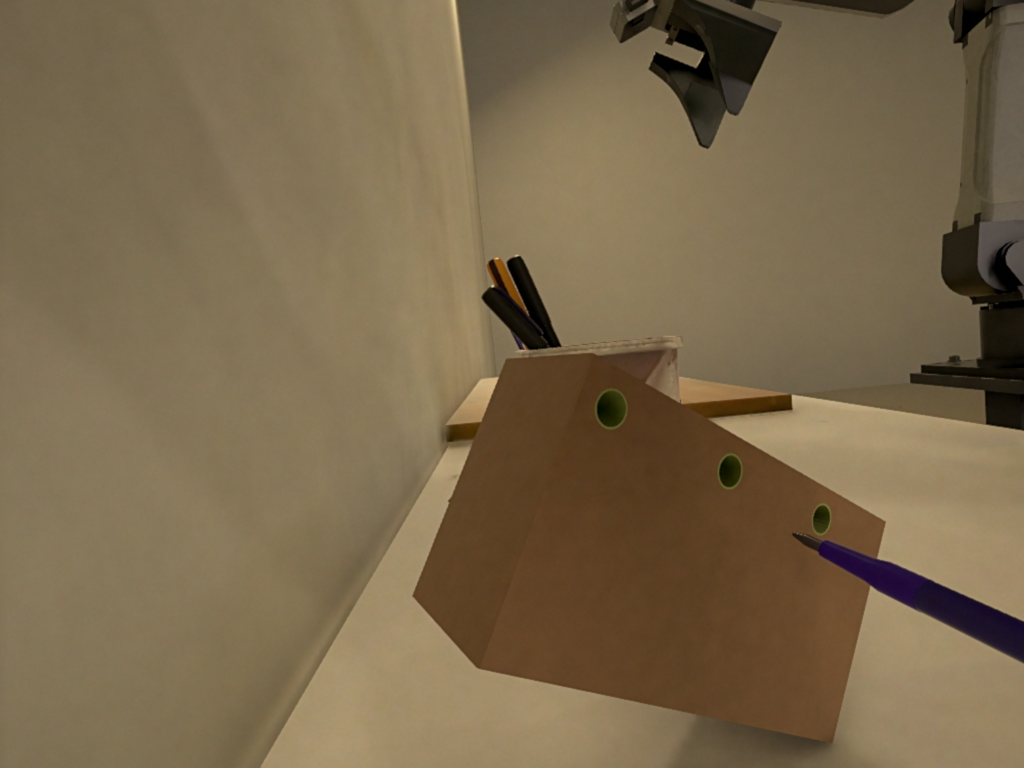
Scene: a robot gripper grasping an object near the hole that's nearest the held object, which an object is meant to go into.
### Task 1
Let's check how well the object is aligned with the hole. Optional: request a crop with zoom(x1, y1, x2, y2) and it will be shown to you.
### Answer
zoom(554, 290, 1024, 760)
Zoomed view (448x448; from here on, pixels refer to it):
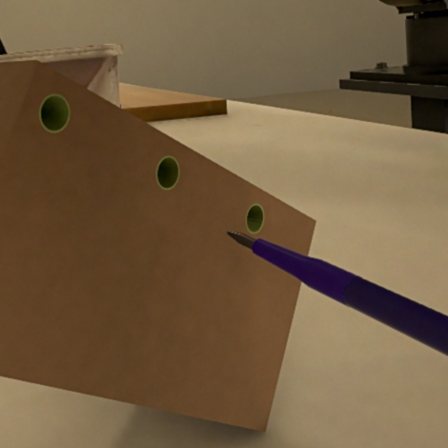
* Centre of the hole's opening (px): (168, 172)
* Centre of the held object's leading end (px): (228, 232)
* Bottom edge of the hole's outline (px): (165, 188)
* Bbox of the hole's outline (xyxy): [157, 157, 178, 188]
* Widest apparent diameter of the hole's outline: 31 px
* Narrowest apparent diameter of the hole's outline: 21 px
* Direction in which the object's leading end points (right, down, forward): [-0.34, -0.13, 0.93]
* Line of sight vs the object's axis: 52°
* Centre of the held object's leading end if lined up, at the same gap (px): (234, 184)
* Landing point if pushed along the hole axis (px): (162, 214)
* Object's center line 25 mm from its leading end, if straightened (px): (422, 284)
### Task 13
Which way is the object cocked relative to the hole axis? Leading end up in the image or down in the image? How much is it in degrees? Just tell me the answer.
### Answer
Up, 9°
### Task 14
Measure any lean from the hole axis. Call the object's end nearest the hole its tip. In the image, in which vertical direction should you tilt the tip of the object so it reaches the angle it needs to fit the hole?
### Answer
Down
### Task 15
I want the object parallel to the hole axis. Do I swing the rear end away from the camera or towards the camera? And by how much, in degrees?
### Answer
Away, 6°
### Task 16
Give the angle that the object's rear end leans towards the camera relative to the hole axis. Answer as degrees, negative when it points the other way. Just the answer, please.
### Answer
6
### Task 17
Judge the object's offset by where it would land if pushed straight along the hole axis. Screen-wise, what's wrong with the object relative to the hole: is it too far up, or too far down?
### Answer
It's too far down on the screen.
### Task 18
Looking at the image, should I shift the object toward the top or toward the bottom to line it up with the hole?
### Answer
Shift it toward the top of the image.
